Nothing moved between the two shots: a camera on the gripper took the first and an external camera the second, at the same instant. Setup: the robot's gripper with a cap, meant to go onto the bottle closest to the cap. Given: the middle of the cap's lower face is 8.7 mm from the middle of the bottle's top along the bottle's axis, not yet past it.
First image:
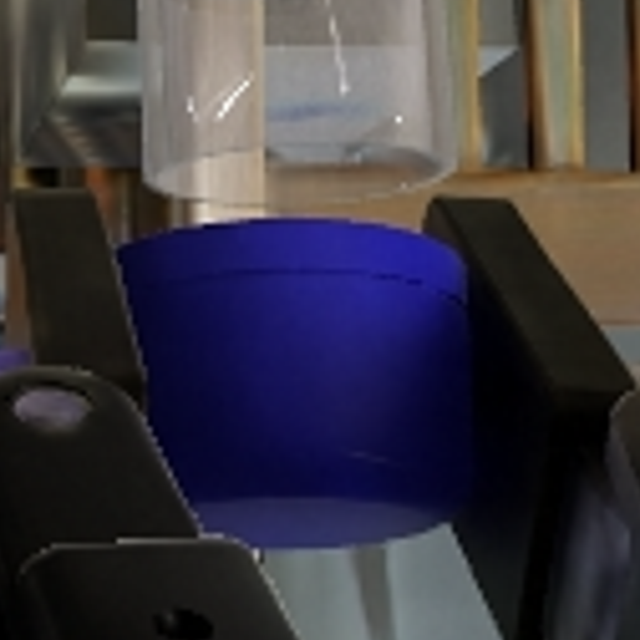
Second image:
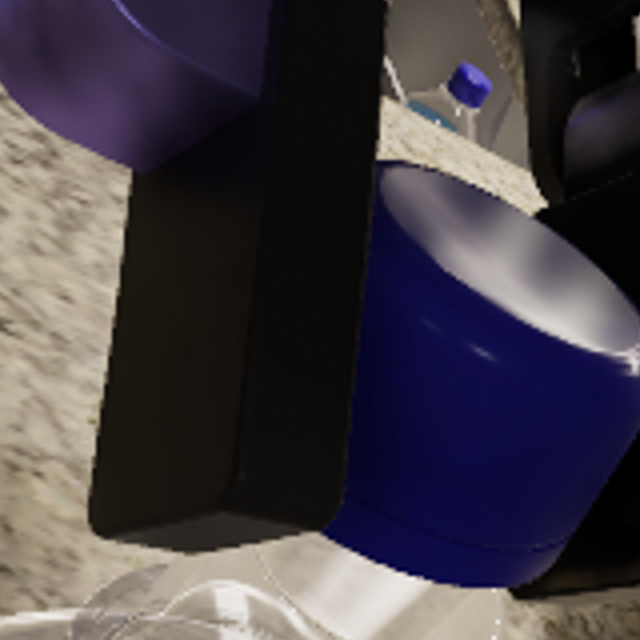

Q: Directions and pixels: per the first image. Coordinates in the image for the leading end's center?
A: (271, 276)
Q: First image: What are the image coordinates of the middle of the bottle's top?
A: (298, 175)
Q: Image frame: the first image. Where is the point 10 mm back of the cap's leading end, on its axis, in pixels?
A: (277, 398)
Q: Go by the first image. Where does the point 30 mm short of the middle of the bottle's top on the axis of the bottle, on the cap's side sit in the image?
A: (320, 547)
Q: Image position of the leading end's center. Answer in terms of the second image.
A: (392, 461)
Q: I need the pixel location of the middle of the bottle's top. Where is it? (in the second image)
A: (376, 557)
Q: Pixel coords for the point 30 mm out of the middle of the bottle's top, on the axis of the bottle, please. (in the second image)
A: (588, 303)
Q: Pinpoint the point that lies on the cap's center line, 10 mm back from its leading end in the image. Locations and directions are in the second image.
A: (452, 363)
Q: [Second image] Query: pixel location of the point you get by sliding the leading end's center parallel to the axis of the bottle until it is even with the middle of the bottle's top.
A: (336, 530)
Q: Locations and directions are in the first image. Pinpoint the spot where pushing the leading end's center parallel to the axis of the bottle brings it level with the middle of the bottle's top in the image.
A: (265, 169)
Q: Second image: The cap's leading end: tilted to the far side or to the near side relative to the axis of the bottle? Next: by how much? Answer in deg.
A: near side, 4°
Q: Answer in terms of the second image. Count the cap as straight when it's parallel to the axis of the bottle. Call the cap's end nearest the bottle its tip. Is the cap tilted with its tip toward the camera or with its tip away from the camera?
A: It's tilted 4° with its tip toward the camera.
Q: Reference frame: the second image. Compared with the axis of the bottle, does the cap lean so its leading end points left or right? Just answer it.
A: right
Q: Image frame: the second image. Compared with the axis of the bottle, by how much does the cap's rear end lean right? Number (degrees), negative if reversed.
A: -6
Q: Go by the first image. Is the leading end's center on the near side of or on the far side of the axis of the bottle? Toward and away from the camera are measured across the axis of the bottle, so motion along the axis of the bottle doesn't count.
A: near side
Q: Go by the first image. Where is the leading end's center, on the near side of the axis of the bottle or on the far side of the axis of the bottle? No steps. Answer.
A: near side
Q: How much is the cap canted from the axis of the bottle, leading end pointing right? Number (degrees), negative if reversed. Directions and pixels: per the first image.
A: 0
